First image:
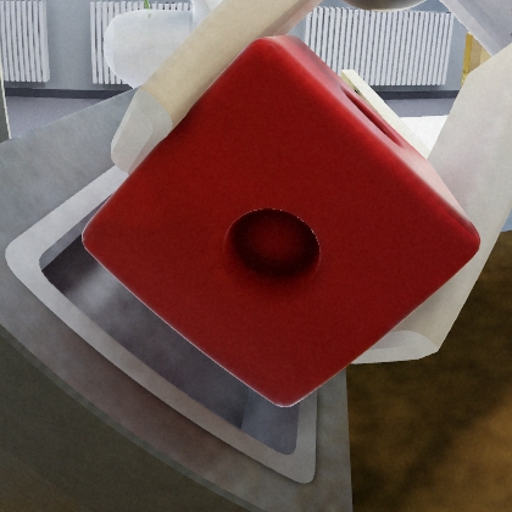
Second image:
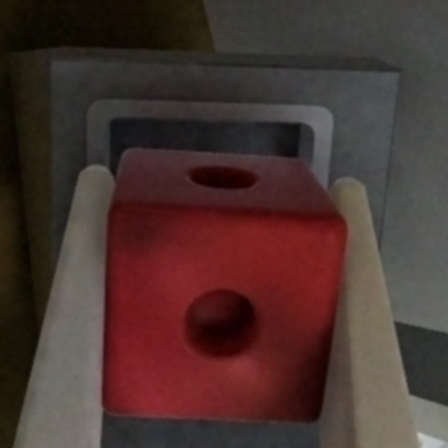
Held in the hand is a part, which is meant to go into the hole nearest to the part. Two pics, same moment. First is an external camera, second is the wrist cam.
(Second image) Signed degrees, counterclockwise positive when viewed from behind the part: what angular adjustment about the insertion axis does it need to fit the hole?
+2
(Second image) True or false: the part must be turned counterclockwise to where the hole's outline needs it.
True
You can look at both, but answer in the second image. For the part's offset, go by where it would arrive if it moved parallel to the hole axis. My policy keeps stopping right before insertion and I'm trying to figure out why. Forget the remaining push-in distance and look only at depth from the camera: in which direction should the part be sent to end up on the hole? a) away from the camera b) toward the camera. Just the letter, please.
b
